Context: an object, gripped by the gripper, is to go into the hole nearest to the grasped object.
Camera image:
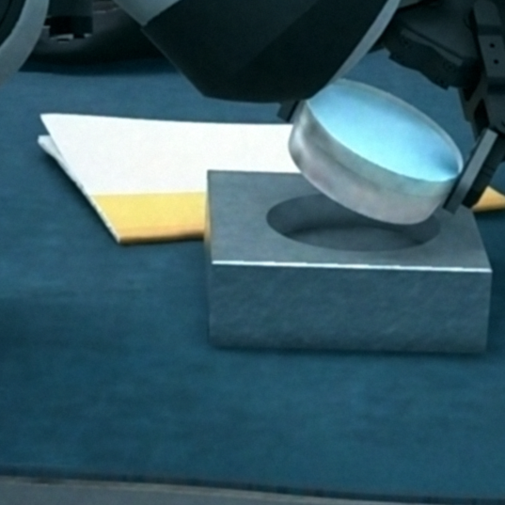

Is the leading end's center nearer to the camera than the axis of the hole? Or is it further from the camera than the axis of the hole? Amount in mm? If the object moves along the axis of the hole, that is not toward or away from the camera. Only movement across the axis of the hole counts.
nearer, 0.5 mm
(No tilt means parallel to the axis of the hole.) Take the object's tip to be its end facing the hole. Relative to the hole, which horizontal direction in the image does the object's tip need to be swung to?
Right
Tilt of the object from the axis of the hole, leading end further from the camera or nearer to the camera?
further
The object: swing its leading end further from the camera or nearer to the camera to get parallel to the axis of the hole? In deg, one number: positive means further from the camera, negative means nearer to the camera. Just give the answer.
-8
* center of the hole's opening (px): (353, 221)
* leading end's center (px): (359, 176)
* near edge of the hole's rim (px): (351, 251)
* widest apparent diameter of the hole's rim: 175 px
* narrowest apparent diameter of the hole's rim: 57 px
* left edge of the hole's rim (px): (266, 216)
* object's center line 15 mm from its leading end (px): (373, 150)
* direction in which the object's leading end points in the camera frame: [-0.44, 0.79, 0.43]
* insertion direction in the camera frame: [-0.06, 0.94, 0.35]
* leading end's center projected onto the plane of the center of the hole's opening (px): (356, 222)
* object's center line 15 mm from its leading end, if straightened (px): (361, 145)
